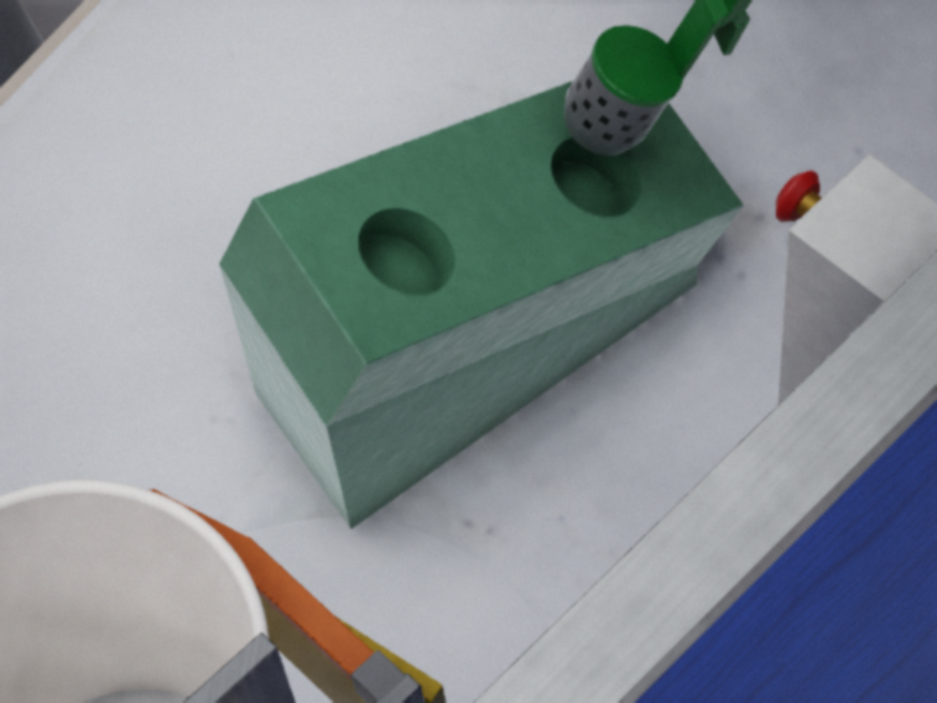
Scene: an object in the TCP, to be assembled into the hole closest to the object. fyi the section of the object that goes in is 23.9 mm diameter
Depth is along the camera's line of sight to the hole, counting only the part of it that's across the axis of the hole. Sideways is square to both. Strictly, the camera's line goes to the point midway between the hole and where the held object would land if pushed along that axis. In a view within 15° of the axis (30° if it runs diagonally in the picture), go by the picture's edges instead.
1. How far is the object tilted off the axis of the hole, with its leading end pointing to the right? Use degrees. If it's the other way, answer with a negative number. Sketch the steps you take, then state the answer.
Leading end at (598, 125)
50 mm back along its center line: (674, 9)
If it were straight, that would be at (675, 10)
The difference has a component of 2.2 px to the left
At about 3.96 px/mm, that's 2.2 / 3.96 = 0.6 mm
Its back end leans asin(0.6 / 50) = 1° that way, so its leading end points to the right
Answer: 1
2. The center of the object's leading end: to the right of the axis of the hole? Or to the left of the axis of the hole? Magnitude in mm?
7.1 mm left
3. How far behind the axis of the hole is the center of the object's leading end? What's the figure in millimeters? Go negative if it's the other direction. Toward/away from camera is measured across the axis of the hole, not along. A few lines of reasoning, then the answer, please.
Leading end at (598, 125), hole at (596, 176)
Gap along the axis ≈ 10.7 mm
Pushed straight in, it lands at (583, 148)
Its miss has a component of 15.8 px away from the viewer
Scale that way ≈ 2.72 px/mm
Offset = 15.8 / 2.72 = 5.8 mm
Answer: 5.8
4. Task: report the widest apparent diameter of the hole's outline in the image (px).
97
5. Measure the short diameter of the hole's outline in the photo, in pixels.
71
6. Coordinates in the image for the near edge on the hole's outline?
(575, 206)
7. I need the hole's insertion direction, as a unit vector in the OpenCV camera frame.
[-0.35, 0.51, 0.78]
